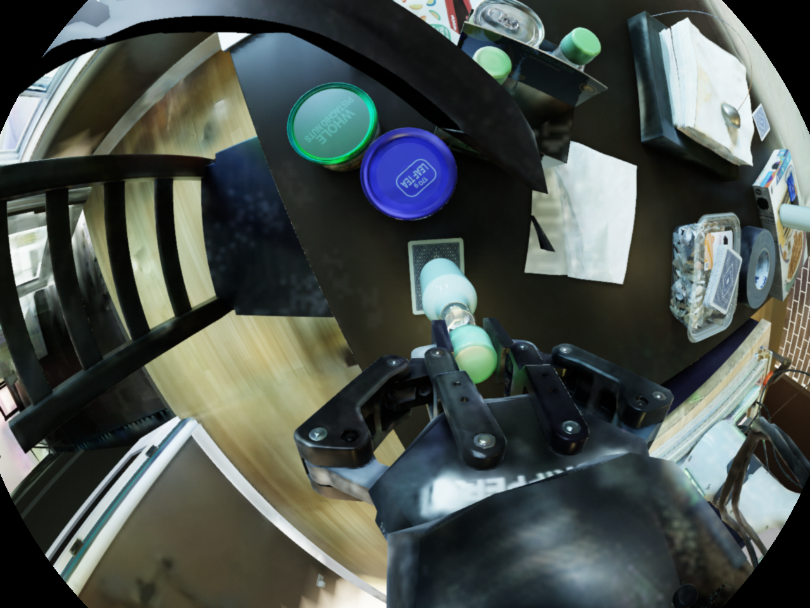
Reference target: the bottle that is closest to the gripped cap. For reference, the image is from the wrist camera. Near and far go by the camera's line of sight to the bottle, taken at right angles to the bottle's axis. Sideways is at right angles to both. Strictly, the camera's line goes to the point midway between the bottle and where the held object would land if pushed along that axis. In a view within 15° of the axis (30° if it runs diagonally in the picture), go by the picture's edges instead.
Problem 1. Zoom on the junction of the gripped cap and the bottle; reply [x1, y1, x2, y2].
[410, 270, 530, 390]
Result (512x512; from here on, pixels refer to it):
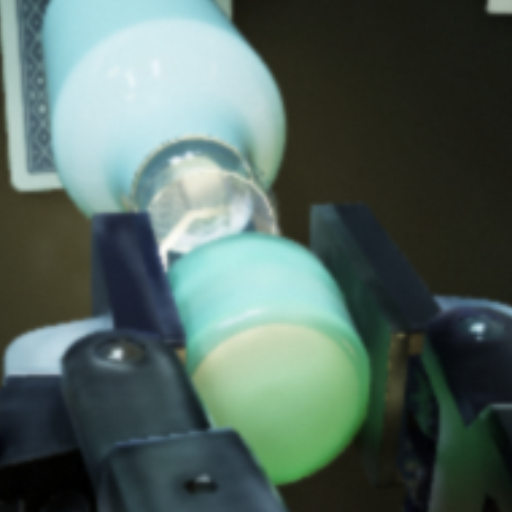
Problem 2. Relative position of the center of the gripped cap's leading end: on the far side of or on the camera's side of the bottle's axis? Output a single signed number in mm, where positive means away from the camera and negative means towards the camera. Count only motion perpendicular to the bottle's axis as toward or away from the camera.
-6.2
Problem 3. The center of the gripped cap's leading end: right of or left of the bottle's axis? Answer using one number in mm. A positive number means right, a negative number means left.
-0.1
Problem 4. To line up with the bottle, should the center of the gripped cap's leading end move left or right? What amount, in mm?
0.1 mm right
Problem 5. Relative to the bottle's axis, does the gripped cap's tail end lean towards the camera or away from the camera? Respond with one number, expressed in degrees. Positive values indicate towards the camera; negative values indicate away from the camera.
-1
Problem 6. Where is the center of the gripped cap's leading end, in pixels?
(242, 323)
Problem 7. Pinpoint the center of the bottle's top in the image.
(221, 265)
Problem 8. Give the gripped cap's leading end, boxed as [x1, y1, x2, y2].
[143, 230, 339, 409]
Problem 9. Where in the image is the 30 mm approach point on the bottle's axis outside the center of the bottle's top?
(255, 353)
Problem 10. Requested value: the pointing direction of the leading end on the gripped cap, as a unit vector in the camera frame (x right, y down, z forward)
[0.02, -0.32, 0.95]
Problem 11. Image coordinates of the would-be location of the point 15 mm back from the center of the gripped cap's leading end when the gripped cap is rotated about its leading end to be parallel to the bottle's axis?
(263, 378)
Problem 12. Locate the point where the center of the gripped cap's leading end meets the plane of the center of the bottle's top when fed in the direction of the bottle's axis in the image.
(206, 230)
